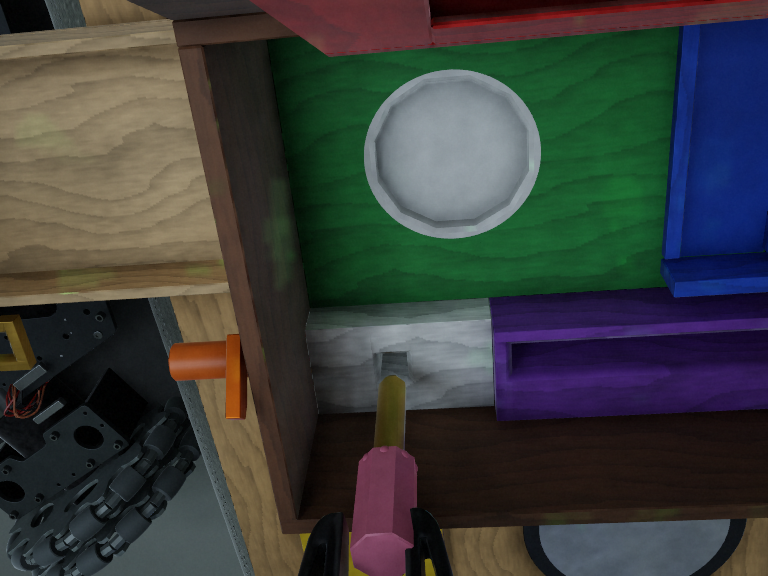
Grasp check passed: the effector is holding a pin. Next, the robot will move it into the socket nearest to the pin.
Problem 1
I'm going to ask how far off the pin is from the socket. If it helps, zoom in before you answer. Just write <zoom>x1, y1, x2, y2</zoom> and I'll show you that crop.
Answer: <zoom>290, 310, 480, 500</zoom>
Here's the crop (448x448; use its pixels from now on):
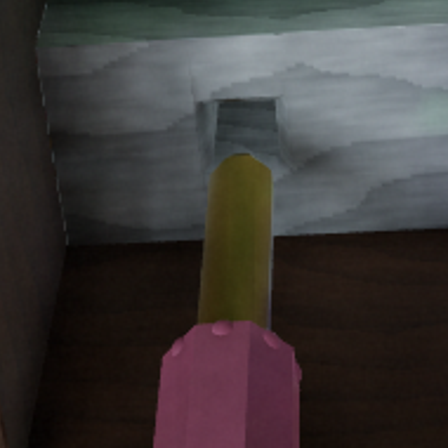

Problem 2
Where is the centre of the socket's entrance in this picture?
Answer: (243, 136)

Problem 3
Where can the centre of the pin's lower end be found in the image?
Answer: (242, 165)

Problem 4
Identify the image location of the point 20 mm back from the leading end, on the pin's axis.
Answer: (235, 298)

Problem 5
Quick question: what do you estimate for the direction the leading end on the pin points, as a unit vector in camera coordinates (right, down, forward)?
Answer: [0.04, -0.49, 0.87]

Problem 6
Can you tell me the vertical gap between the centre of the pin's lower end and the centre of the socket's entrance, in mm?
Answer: 8

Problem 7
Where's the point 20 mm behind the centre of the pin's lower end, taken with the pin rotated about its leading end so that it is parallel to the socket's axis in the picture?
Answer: (233, 296)

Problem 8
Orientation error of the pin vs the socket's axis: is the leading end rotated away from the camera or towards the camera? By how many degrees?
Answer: 1° towards

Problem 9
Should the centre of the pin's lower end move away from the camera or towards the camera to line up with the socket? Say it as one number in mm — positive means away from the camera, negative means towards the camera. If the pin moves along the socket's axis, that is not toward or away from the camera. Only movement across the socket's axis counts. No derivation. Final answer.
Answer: +2

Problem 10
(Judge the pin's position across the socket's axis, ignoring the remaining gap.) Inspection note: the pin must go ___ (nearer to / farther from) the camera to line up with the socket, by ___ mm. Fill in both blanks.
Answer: Farther from, 2 mm

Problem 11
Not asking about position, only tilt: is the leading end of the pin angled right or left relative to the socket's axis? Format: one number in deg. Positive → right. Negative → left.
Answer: 0
